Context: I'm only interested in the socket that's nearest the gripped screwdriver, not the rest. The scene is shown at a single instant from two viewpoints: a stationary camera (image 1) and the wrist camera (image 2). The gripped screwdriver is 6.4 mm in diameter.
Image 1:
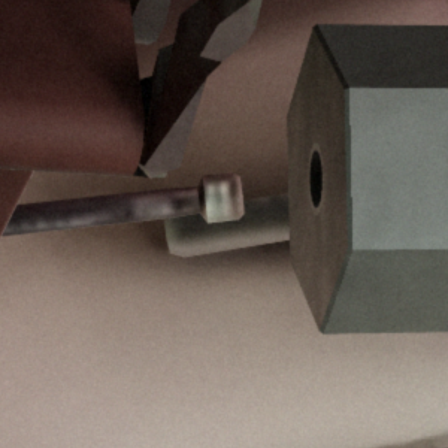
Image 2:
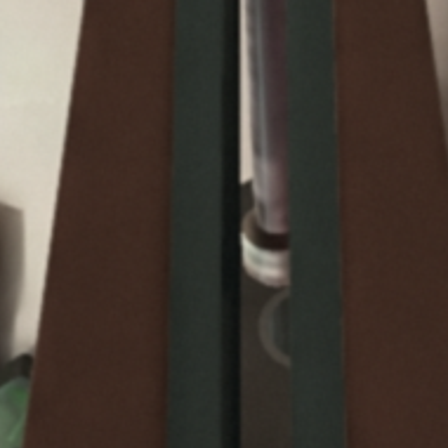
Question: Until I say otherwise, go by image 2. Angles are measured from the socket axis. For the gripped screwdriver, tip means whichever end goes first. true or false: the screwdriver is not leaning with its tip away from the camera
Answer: true
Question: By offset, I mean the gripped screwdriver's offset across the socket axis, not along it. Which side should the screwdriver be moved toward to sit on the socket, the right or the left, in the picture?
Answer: right
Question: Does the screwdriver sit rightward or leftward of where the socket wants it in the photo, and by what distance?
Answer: Leftward, 2.6 mm
